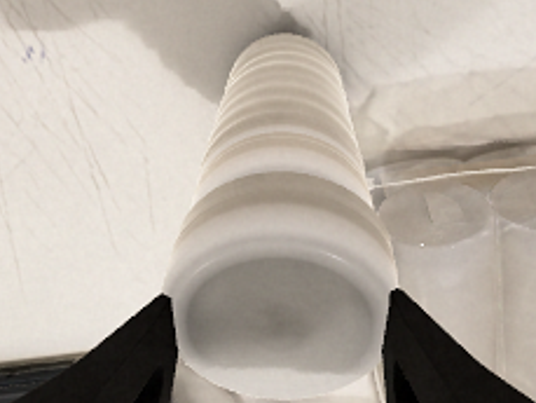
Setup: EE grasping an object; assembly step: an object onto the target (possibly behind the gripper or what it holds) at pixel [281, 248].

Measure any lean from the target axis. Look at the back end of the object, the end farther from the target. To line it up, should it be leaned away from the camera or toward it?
Toward it

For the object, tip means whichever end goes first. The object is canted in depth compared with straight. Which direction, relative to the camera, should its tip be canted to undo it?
Away from the camera

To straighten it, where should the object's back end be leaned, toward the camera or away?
It should be leaned toward the camera.

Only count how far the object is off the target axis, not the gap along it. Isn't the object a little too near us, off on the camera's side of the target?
Yes

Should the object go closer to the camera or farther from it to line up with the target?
Farther

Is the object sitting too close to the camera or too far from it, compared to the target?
Too close
